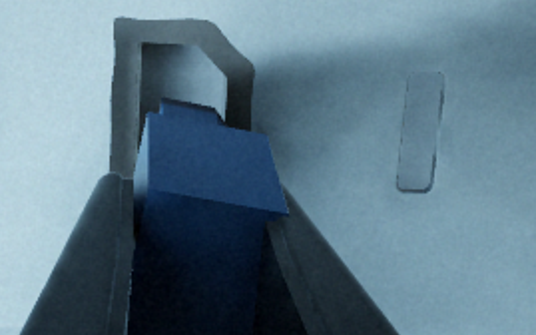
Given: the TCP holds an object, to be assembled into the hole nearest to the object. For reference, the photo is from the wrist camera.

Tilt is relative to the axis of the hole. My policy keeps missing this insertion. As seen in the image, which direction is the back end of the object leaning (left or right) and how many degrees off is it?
Right, 2 degrees
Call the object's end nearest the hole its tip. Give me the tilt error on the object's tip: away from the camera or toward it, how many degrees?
Toward the camera, 7°
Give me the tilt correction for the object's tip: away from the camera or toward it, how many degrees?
Away from the camera, 7°
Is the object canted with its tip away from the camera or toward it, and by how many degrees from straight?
Tip toward the camera, 7°
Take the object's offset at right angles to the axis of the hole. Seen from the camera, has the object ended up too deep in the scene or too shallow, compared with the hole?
Too deep
